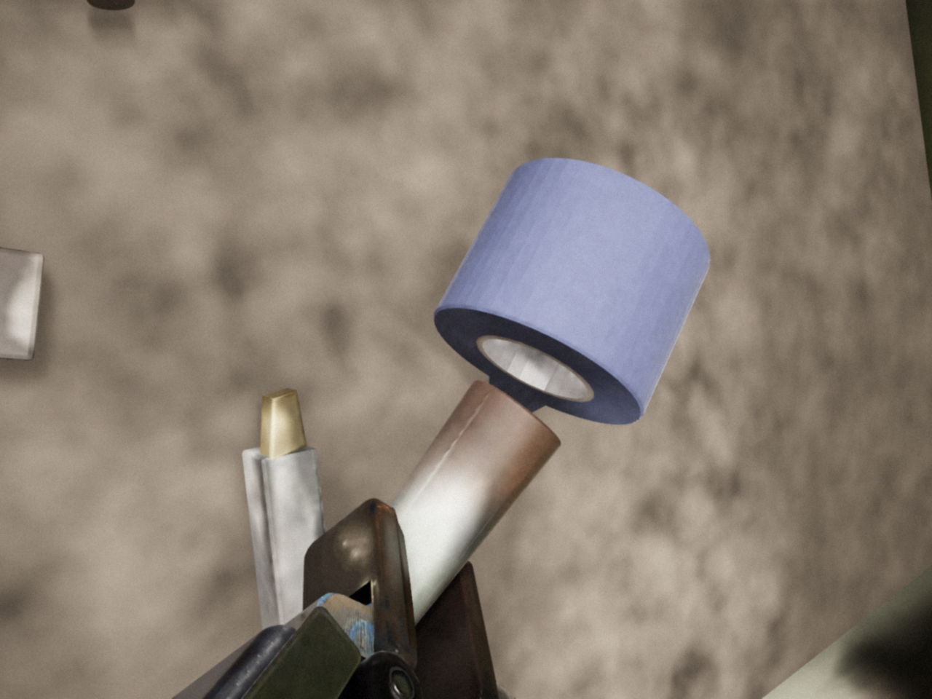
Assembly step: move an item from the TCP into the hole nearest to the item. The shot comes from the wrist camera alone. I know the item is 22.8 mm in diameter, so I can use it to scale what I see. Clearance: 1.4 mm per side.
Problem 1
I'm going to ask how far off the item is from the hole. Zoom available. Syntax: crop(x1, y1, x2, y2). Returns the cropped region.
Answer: crop(350, 270, 730, 650)
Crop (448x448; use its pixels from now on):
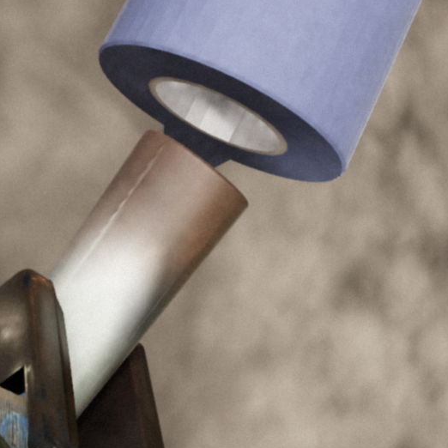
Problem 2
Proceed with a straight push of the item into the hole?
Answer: Not yet. Swing the item's tail end 10° to the right and 6° nearer to the camera, pivoting on its leading end. Move the item 4.2 mm further from the camera. Then slide it straight in.
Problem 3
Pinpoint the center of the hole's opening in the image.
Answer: [216, 117]
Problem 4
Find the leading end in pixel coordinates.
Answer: [198, 166]
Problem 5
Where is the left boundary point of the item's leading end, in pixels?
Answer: [146, 127]
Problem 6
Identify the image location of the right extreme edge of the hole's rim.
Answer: [279, 148]
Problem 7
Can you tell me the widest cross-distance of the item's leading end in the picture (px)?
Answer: 128 px
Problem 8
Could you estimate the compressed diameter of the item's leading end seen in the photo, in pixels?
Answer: 17 px
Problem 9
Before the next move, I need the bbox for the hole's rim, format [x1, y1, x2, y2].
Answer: [155, 81, 279, 151]
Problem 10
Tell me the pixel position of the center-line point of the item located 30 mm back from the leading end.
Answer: [95, 303]
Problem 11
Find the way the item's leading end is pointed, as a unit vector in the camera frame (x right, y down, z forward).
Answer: [0.60, -0.78, 0.15]
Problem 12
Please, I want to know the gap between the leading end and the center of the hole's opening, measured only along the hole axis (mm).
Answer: 10.9 mm
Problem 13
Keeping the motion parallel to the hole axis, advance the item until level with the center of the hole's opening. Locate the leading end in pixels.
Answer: [224, 113]
